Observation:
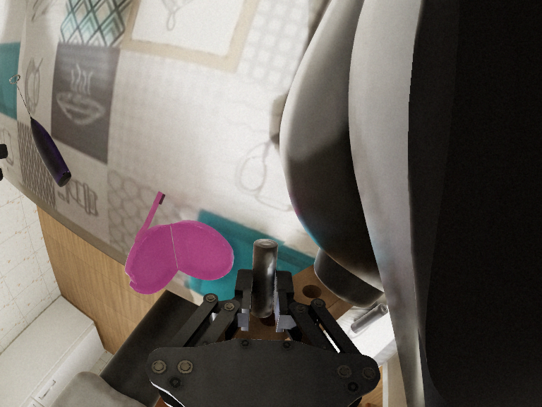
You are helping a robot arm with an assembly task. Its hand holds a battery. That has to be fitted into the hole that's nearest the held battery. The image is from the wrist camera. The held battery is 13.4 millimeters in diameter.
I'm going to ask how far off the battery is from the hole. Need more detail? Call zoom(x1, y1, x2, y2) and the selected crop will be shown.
zoom(200, 240, 320, 360)
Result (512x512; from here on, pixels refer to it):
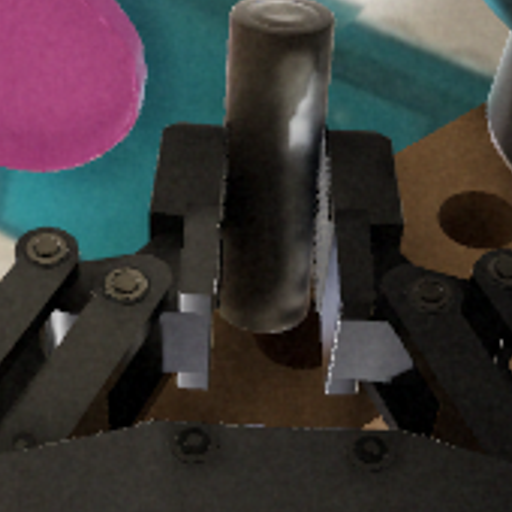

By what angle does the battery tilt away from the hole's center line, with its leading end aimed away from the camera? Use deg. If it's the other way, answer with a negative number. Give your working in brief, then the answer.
If it were straight, the battery would be seen about 41° from end-on
It's seen about 52° from end-on
Its back end leans 52 - 41 = 11° further from the camera, so its leading end points nearer to the camera
Final answer: -11

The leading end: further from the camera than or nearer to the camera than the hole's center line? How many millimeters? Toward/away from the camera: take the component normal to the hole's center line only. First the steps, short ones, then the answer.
Leading end at (261, 312), hole at (301, 332)
Gap along the axis ≈ 6.6 mm
Pushed straight in, it lands at (260, 340)
Its miss has a component of 11.5 px nearer to the camera
Scale that way ≈ 5.01 px/mm
Offset = 11.5 / 5.01 = 2.3 mm
Final answer: nearer, 2.3 mm

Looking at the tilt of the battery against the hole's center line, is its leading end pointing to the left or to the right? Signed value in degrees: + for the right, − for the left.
-1

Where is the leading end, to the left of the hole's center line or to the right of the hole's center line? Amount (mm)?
left, 6.1 mm

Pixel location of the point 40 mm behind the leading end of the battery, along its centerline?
(279, 68)

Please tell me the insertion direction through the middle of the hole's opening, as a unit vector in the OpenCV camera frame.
[-0.06, 0.90, 0.43]

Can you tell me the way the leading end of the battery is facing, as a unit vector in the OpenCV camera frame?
[-0.07, 0.97, 0.24]

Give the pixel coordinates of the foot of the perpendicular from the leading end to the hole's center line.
(304, 304)

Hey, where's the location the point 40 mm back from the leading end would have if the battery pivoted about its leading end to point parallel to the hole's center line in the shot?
(272, 101)
